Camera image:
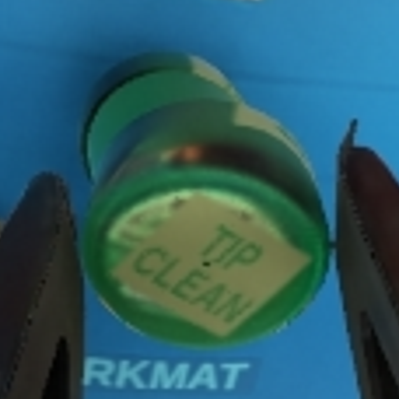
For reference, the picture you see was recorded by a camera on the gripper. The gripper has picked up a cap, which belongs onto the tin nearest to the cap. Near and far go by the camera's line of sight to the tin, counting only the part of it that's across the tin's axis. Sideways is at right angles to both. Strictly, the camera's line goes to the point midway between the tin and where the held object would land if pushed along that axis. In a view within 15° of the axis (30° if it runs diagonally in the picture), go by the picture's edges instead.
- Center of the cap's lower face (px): [204, 198]

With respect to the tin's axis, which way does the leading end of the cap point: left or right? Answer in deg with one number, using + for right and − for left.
+11

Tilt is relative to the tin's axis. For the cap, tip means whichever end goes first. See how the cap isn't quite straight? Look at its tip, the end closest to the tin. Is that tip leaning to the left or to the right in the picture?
Right

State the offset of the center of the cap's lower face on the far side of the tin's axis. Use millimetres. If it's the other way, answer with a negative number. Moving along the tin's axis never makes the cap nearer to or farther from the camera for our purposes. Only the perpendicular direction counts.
-2.2

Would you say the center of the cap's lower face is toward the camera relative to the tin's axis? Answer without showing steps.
Yes
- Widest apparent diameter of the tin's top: 179 px
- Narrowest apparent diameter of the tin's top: 152 px

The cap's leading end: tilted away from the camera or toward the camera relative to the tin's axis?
Away

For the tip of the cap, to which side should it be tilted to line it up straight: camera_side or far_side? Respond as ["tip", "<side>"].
["tip", "camera_side"]
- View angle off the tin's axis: 29°

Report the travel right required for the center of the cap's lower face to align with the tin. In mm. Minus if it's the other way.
-1.6
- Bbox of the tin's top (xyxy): [95, 101, 272, 257]
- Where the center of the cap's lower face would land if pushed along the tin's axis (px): [189, 167]
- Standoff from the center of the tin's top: 10.2 mm
